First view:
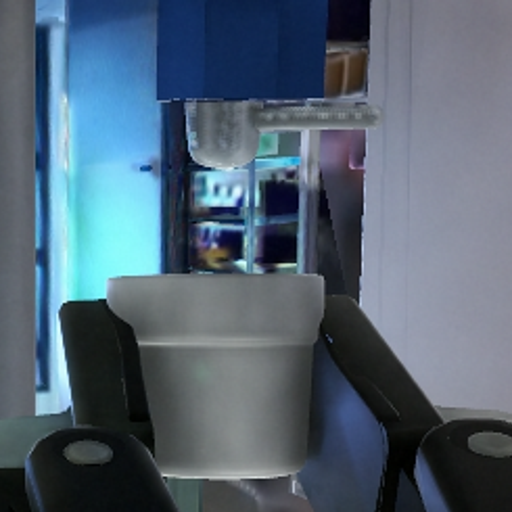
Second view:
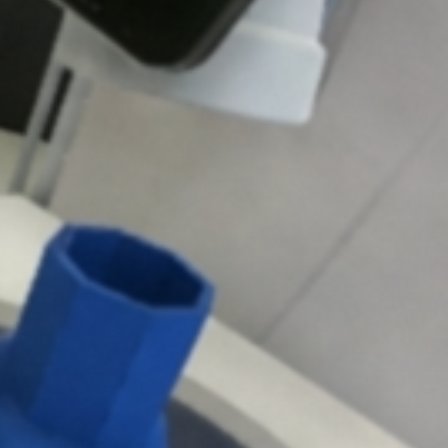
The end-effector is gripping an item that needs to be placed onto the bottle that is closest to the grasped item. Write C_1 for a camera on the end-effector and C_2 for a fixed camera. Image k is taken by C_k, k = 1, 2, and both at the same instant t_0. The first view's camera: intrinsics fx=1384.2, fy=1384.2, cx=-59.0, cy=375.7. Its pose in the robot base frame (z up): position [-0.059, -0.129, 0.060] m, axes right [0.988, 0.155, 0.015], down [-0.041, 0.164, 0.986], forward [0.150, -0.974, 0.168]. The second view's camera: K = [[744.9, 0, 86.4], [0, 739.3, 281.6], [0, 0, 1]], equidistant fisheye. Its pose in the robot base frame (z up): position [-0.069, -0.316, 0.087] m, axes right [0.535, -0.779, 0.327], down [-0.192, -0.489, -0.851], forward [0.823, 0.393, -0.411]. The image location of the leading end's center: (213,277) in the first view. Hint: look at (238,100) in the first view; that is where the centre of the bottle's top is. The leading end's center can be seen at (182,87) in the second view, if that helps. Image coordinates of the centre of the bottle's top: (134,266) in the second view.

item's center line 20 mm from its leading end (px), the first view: (213,445)
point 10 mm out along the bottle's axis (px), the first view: (237,186)
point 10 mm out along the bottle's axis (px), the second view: (167,184)
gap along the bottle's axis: 20.5 mm
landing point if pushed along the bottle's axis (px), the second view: (111,265)
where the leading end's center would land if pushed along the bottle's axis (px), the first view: (216,100)
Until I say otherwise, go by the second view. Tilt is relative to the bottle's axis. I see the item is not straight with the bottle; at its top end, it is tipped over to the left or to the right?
It is tipped to the left.
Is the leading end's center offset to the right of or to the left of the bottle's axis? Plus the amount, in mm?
left, 2.3 mm
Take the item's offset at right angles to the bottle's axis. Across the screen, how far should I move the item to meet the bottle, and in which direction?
2.3 mm to the right
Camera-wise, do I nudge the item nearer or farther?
farther
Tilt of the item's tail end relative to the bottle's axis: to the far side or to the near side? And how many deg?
far side, 1°
